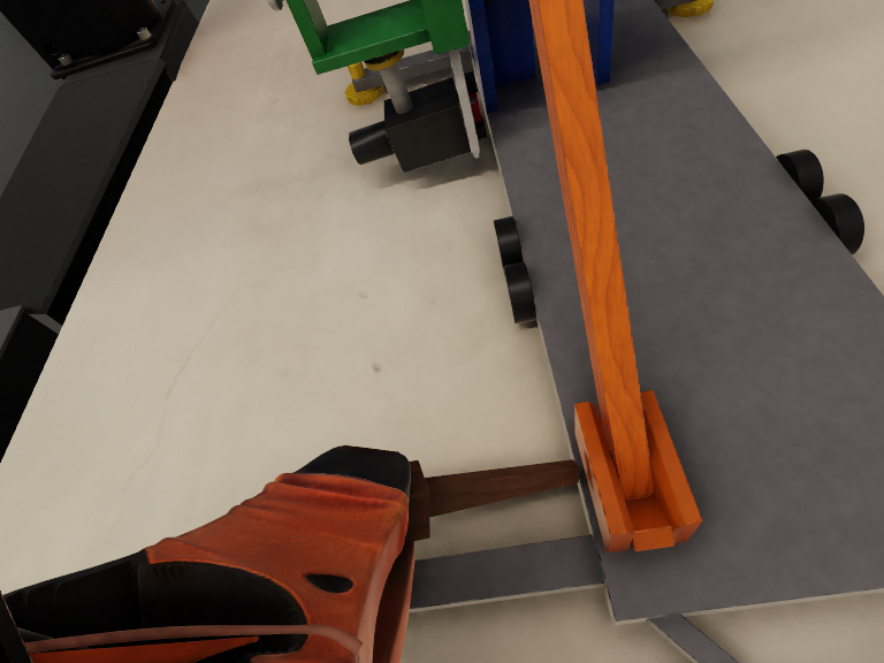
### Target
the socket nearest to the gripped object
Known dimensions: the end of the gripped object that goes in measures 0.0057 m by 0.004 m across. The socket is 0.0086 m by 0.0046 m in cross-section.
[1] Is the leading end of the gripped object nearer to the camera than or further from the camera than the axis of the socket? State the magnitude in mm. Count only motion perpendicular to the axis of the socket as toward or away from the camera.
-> Unclear from this view: probably between 8.0 mm nearer and 6.0 mm further. I'd look again from closer, or from another side.
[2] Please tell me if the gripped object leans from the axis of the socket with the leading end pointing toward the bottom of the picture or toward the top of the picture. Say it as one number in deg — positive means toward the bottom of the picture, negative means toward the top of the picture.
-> 0
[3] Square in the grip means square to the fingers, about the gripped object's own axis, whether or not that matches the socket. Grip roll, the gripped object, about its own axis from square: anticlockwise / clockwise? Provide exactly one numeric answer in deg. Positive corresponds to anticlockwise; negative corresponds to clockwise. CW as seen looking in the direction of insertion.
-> 0
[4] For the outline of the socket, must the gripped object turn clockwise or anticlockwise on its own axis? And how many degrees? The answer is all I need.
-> 7° anticlockwise
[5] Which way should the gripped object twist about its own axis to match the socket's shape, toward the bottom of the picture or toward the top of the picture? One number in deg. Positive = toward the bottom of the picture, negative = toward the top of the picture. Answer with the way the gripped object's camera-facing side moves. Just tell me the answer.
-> -7
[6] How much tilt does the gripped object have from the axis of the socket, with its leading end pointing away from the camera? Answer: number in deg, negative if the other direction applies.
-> +21
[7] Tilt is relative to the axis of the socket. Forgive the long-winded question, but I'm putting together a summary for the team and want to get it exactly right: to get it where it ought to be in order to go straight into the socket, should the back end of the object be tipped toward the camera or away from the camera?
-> Away
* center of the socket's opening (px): (589, 469)
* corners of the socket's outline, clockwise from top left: (584, 450), (588, 460), (594, 490), (589, 479)
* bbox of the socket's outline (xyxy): [584, 450, 594, 490]
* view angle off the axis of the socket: 85°
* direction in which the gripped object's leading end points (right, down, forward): [0.97, -0.10, 0.22]
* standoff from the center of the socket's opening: 3.3 mm
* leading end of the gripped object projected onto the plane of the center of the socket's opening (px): (588, 468)
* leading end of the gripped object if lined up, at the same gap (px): (576, 472)
